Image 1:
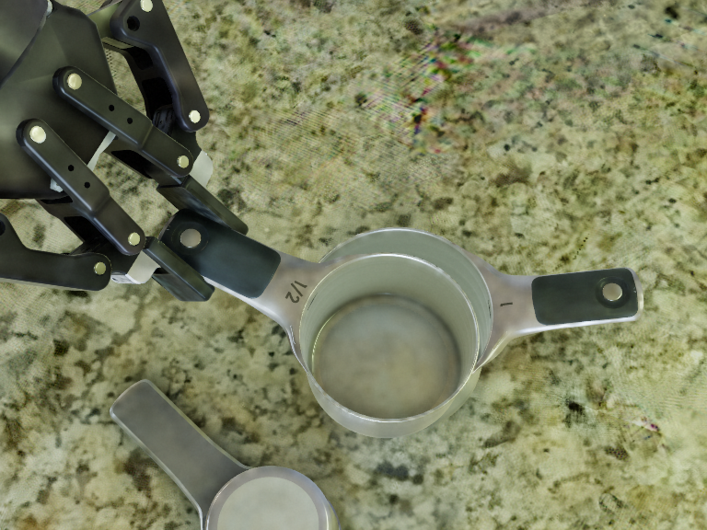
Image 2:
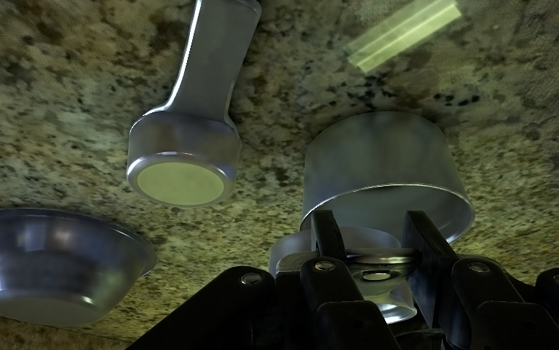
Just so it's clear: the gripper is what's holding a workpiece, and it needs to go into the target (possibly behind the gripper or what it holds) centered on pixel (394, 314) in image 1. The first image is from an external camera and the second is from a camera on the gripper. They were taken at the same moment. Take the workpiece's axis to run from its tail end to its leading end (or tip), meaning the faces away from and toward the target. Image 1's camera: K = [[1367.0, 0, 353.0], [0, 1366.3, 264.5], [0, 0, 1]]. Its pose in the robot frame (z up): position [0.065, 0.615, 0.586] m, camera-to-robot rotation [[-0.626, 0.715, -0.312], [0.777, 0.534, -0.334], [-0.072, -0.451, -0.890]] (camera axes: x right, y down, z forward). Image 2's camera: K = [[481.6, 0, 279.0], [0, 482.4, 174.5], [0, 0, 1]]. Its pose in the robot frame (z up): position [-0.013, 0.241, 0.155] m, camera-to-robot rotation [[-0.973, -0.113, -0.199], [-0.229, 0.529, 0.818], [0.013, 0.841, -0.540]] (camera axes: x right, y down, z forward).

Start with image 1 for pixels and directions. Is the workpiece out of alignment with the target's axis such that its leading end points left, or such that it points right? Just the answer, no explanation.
Left
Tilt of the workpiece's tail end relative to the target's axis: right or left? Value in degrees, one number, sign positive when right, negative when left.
6
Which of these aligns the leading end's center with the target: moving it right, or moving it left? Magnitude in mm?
Right, 7 mm
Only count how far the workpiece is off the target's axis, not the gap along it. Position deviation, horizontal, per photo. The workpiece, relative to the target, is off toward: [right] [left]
Left
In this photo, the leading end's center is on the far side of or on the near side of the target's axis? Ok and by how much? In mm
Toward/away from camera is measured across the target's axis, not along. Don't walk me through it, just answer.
Near side, 25 mm
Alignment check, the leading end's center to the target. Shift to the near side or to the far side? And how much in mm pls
Far side, 25 mm
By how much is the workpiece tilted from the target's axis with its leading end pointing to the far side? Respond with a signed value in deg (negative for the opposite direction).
4
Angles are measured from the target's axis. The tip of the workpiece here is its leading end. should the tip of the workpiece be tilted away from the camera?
no
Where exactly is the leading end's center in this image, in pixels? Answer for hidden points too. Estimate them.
(384, 364)
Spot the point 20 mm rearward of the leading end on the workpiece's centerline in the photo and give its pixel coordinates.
(386, 347)
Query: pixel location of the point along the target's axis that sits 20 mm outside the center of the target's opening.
(392, 294)
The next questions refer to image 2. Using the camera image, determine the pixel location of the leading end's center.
(334, 247)
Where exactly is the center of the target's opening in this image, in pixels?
(385, 229)
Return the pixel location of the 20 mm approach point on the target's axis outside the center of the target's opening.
(390, 266)
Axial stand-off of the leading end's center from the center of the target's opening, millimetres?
6 mm
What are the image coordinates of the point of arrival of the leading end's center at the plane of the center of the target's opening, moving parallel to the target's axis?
(333, 235)
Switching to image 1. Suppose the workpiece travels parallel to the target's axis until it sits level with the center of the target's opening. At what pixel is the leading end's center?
(384, 370)
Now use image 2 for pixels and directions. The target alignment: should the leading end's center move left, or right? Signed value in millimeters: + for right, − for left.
26
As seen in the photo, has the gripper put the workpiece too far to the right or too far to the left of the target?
It has put it too far to the left.
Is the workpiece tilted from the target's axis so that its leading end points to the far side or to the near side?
Near side
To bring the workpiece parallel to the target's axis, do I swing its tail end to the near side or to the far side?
Near side
